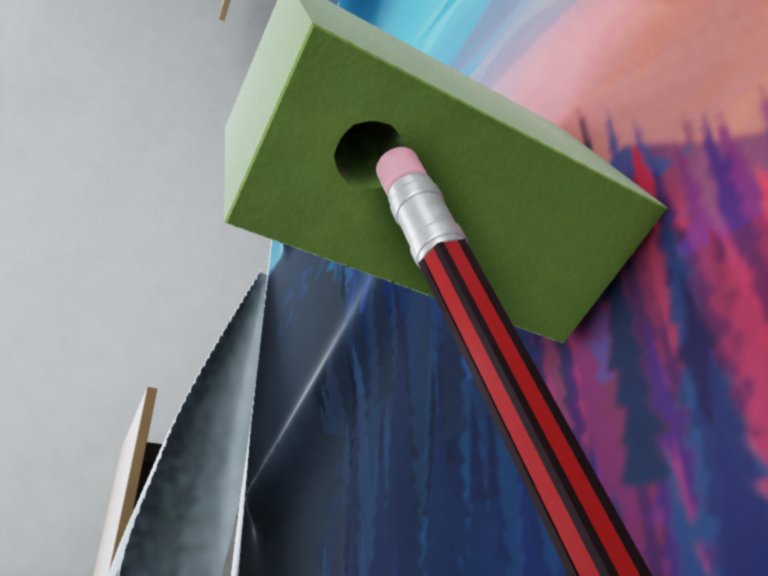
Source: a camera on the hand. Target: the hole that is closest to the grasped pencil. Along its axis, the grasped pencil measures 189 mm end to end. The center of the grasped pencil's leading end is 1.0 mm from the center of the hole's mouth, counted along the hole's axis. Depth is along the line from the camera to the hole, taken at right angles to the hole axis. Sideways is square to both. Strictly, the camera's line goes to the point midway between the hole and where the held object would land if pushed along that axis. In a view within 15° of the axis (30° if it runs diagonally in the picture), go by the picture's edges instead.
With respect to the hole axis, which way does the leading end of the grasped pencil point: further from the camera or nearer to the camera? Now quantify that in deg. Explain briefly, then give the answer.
If it were straight, the grasped pencil would be seen about 25° from end-on
It's seen about 44° from end-on
Its back end leans 44 - 25 = 19° further from the camera, so its leading end points nearer to the camera
Answer: 19° nearer
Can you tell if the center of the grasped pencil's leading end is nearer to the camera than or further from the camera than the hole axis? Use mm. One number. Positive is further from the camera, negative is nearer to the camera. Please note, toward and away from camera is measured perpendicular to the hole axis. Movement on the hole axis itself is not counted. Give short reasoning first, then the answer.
Leading end at [395, 162], hole at [370, 156]
Gap along the axis ≈ 1.0 mm
Pushed straight in, it lands at [394, 160]
Its miss has a component of 15.2 px further from the camera
Scale that way ≈ 5.63 px/mm
Offset = 15.2 / 5.63 = 2.7 mm
Answer: 2.7
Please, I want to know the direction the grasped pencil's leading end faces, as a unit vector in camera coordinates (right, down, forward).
[-0.31, -0.74, 0.59]
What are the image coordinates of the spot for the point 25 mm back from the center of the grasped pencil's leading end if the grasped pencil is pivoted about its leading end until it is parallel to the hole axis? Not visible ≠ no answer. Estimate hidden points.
[436, 232]
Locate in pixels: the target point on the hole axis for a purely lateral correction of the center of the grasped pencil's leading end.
[371, 158]
